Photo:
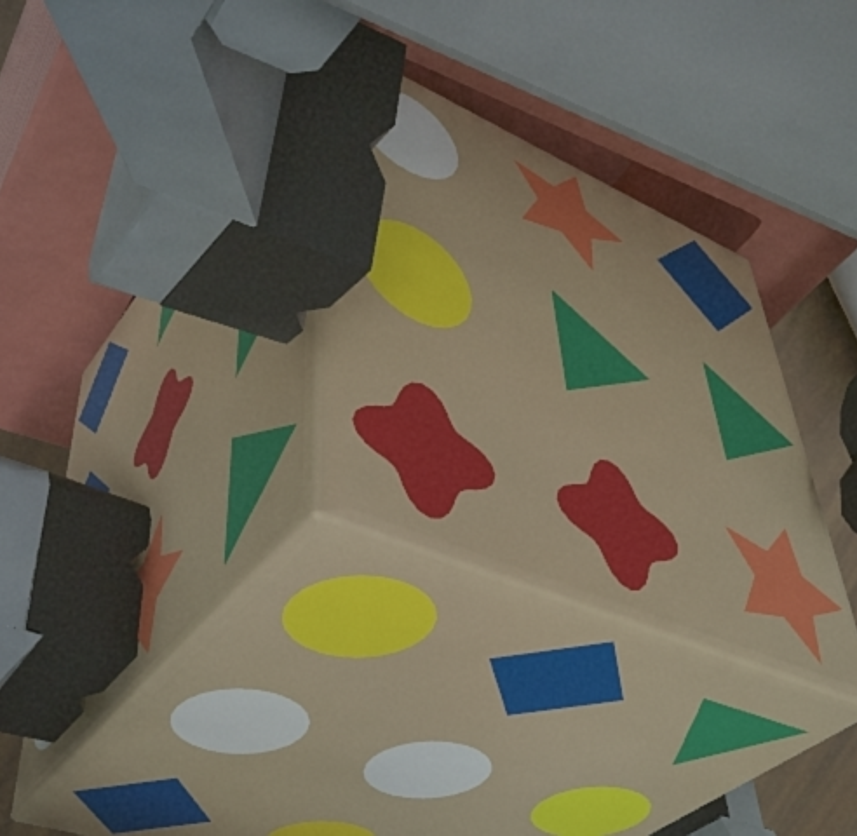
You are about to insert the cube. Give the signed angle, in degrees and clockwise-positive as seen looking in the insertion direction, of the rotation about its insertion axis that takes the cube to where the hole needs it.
-4.4°
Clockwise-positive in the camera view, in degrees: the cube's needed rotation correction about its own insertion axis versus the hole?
-4.4°
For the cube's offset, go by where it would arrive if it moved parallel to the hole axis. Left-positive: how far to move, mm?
-0.8 mm
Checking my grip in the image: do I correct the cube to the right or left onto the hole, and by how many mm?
Right, 0.8 mm
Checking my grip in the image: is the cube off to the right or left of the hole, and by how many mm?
Left, 0.8 mm
